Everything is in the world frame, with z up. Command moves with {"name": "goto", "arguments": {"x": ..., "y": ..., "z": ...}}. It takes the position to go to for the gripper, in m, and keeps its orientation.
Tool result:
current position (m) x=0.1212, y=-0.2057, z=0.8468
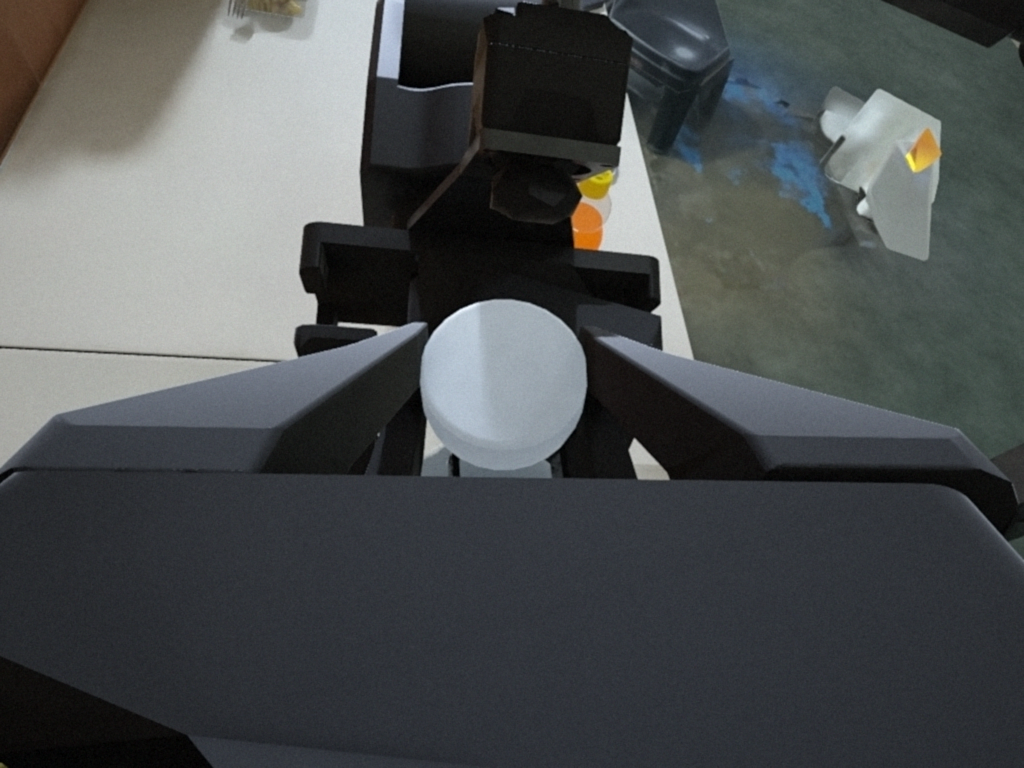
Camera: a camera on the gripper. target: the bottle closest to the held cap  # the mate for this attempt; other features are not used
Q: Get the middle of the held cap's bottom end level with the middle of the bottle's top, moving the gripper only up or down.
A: {"name": "goto", "arguments": {"x": 0.1212, "y": -0.2057, "z": 0.8367}}
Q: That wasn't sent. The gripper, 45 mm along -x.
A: {"name": "goto", "arguments": {"x": 0.0762, "y": -0.2057, "z": 0.8468}}
